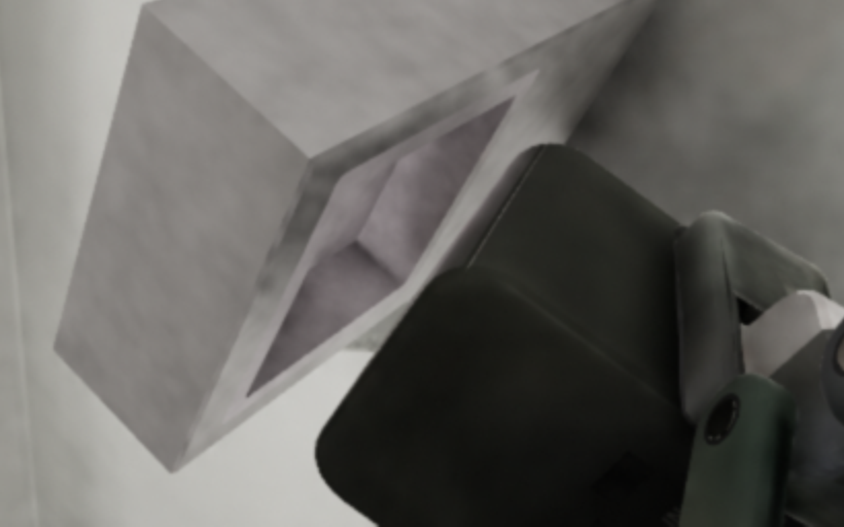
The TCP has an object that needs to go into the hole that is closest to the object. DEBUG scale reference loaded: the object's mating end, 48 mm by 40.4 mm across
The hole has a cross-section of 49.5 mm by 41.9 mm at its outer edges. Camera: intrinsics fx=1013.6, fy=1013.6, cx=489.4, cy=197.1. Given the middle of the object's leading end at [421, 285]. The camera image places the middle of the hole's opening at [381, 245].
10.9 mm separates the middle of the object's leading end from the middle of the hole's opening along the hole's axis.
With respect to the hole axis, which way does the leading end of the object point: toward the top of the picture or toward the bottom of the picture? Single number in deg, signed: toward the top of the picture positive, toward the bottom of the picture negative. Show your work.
Leading end at [421, 285]
30 mm back along its center line: [587, 405]
If it were straight, that would be at [575, 428]
The difference has a component of 25.3 px toward the top of the picture
At about 7.0 px/mm, that's 25.3 / 7.0 = 3.6 mm
Its tail end leans asin(3.6 / 30) = 7° that way, so its leading end points toward the bottom of the picture
Answer: -7
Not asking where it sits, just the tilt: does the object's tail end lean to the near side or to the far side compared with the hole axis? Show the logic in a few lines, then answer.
If it were straight, the object would be seen about 79° from end-on
It's seen about 91° from end-on
Its tail end leans 91 - 79 = 12° to the far side, so its leading end points to the near side
Answer: far side
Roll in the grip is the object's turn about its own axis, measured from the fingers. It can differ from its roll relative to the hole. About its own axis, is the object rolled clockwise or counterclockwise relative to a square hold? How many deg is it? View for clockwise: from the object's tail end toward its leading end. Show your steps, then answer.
Across its leading end, its midline runs from [361, 366] to [490, 191]
Square in the fingers, that would run from [359, 368] to [492, 190]
So it's rolled about 1° counterclockwise
Answer: counterclockwise, 1°
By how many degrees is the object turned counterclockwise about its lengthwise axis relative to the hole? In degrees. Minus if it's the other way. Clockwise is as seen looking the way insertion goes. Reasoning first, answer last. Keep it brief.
Across its leading end, its midline runs from [361, 366] to [490, 191]
Matched to the hole, that would run from [368, 356] to [484, 201]
So it's rolled about 8° clockwise
Answer: -8
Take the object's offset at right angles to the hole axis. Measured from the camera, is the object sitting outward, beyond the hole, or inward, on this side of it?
Inward
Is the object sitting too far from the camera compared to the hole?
No
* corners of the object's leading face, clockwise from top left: [529, 136], [441, 264], [302, 449], [407, 300]
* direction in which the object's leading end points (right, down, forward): [-0.81, -0.59, -0.02]
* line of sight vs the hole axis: 75°
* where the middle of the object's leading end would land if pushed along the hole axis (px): [368, 236]
